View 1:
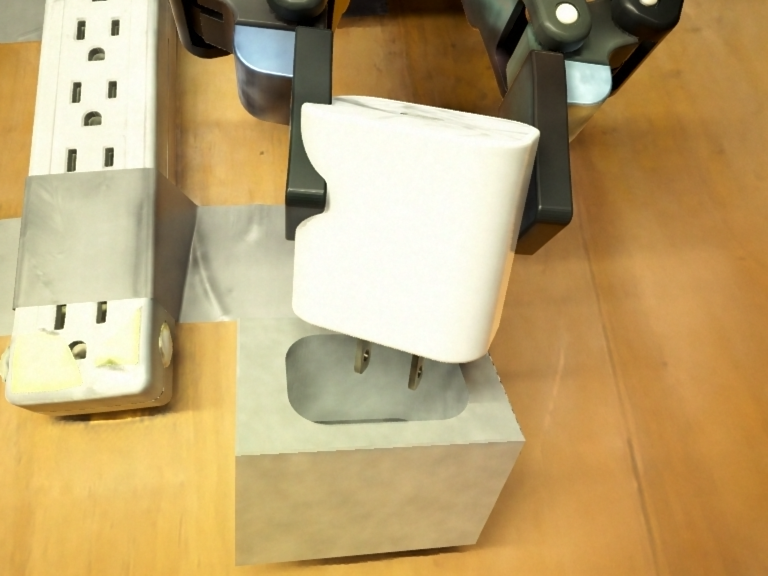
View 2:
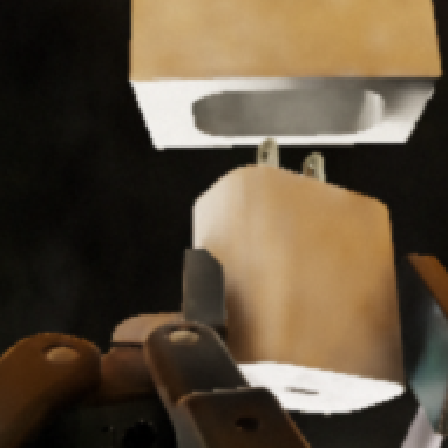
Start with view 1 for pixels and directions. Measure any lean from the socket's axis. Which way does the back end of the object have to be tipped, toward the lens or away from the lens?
Toward the lens
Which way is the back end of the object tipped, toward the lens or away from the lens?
Away from the lens
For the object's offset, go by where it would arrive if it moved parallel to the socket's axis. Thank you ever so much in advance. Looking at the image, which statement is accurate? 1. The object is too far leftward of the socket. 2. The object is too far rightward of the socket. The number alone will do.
2
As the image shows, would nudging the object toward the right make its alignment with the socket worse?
Yes
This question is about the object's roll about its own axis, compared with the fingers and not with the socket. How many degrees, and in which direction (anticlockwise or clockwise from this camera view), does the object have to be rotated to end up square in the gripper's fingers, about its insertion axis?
26.4°, anticlockwise
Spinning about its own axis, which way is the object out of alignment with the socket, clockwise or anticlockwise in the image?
It's out clockwise.
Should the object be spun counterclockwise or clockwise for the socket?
Counterclockwise
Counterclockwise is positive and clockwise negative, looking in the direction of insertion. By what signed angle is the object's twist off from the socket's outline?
-32.8°
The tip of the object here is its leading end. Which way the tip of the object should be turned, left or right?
It should be turned to the left.
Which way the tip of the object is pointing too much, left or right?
It points too much to the right.
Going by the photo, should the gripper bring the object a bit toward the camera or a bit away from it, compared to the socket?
A bit away from the camera, 5.9 mm.
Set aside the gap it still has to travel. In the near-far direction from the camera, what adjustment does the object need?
Move it farther from the camera.
